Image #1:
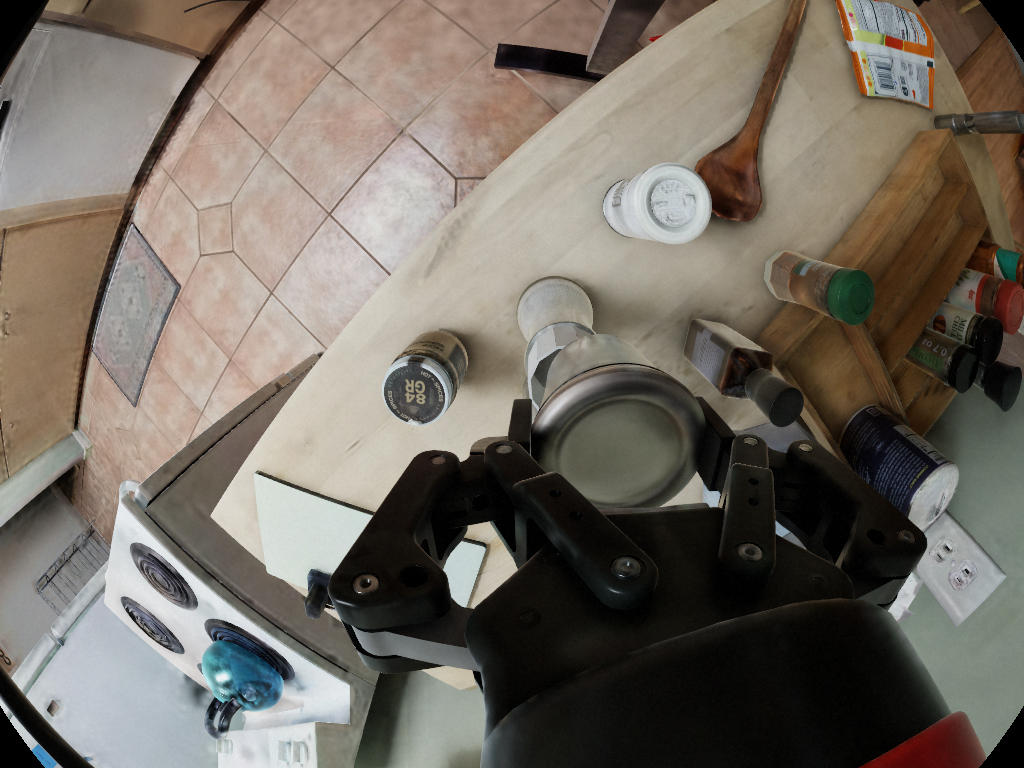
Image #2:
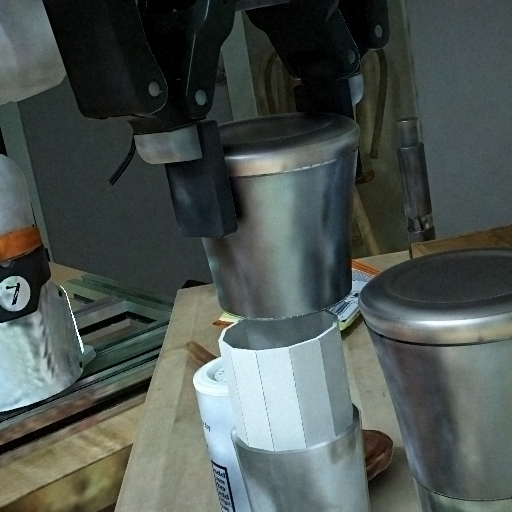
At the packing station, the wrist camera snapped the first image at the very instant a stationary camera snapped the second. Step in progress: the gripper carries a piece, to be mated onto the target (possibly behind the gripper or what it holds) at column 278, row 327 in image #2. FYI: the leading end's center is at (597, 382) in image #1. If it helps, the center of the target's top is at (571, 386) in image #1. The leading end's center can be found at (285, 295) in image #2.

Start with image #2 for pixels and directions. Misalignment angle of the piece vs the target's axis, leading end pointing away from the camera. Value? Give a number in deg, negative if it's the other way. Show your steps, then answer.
If it were straight, the piece would be seen about 72° from end-on
It's seen about 70° from end-on
Its tail end leans 72 - 70 = 2° nearer to the camera, so its leading end points further from the camera
=> +2
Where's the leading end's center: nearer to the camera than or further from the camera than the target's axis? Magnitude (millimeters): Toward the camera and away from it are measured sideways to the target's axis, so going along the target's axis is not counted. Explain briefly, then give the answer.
Image #2: leading end at (285, 295), target at (278, 327)
Image #1: leading end at (597, 382), target at (571, 386)
Let g be the gap along the axis, d the offset away from image #2's camera, and s the offset to the right in image #2
s ≈ 4.6 mm
In image #2 it looks 11.2 mm out along the axis: 0.94 g + 0.34 d = 11.2
In image #1 it looks 12.8 mm across the axis (right is positive): 0.86 d + 0.51 s = 12.8
Solving: g = 7.5 mm, d = 12.2 mm
=> 12.2 mm further
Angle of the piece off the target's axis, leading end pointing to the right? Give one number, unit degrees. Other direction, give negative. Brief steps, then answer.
Leading end at (285, 295)
50 mm back along its center line: (268, 160)
If it were straight, that would be at (261, 160)
The difference has a component of 6.5 px to the right
At about 2.88 px/mm, that's 6.5 / 2.88 = 2.3 mm
Its tail end leans asin(2.3 / 50) = 3° that way, so its leading end points to the left
=> -3
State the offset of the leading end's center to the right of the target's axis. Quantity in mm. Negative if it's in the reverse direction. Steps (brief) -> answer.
Leading end at (285, 295), target at (278, 327)
Gap along the axis ≈ 7.6 mm
Pushed straight on, it lands at (289, 314)
Its miss has a component of 12.9 px to the right
Scale that way ≈ 2.79 px/mm
Offset = 12.9 / 2.79 = 4.6 mm
=> +4.6
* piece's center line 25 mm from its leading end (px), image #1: (606, 407)
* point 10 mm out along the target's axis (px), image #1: (572, 394)
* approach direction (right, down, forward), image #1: [0.05, -0.37, 0.93]
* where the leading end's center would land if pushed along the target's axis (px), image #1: (595, 376)
